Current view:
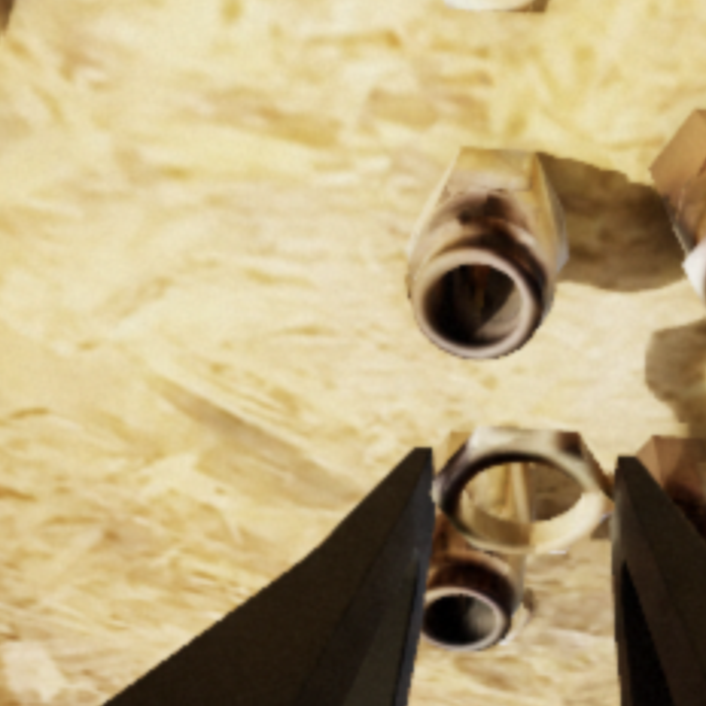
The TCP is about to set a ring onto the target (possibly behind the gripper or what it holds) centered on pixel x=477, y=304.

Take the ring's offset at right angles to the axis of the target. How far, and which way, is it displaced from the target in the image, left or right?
10.2 mm right
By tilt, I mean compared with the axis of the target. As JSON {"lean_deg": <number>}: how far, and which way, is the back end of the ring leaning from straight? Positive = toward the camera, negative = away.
{"lean_deg": -8}
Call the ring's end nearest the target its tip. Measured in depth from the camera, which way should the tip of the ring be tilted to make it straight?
Away from the camera
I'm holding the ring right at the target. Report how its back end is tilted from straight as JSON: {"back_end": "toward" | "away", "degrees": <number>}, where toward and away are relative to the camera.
{"back_end": "away", "degrees": 8}
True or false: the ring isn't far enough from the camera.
False
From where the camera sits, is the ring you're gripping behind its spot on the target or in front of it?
Behind
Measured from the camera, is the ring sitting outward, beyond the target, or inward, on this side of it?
Outward
